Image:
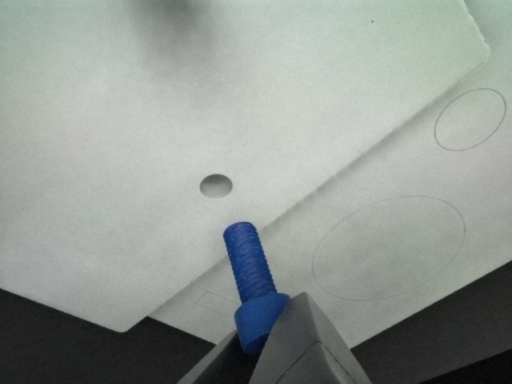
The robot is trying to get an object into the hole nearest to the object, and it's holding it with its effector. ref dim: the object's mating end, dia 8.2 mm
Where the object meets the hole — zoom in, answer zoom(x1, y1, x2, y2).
zoom(100, 130, 350, 380)
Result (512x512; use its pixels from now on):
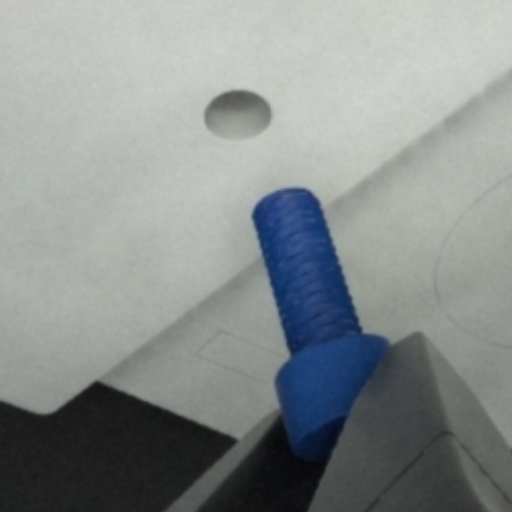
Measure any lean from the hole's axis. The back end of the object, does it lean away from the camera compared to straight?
Yes
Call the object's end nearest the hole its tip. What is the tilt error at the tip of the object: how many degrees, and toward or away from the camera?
10° toward the camera
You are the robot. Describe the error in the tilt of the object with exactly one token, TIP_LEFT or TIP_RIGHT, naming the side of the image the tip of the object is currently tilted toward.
TIP_LEFT
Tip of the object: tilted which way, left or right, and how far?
8° to the left
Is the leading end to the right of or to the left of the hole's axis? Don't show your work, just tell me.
right
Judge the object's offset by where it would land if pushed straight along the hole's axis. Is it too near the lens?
Yes
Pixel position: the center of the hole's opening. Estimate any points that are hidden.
(238, 117)
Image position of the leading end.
(285, 207)
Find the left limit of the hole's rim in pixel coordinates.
(204, 121)
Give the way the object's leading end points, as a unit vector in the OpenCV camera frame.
[-0.28, -0.74, 0.61]
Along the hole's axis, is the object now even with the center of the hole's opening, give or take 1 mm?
no
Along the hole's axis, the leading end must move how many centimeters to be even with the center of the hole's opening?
2.01 cm
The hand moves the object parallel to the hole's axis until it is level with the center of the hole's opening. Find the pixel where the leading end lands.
(270, 101)
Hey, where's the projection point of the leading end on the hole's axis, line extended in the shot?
(248, 225)
